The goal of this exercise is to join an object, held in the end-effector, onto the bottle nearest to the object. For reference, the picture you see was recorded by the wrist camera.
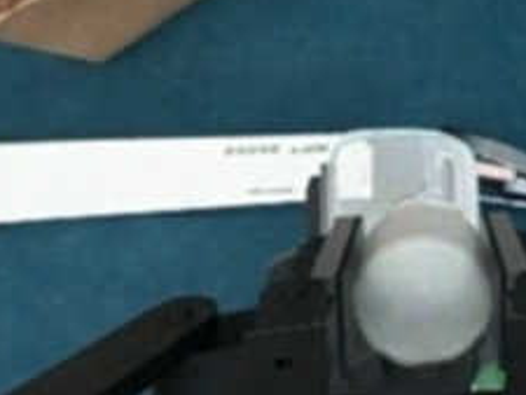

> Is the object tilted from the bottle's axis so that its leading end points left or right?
Right

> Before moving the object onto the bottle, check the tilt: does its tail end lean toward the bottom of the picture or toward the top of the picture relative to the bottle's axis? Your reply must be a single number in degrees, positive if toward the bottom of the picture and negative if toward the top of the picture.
+10.7

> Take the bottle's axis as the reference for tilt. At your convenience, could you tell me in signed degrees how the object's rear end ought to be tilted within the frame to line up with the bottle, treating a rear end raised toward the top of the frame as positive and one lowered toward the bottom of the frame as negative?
+10.7°

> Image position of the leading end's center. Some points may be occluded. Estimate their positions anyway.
(423, 263)

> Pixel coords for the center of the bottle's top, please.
(431, 247)

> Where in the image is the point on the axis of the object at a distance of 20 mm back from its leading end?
(422, 303)

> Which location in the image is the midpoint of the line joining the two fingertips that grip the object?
(422, 259)

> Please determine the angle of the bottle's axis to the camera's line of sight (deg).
15.2 degrees

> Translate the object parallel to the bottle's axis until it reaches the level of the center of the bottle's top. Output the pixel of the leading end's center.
(414, 247)
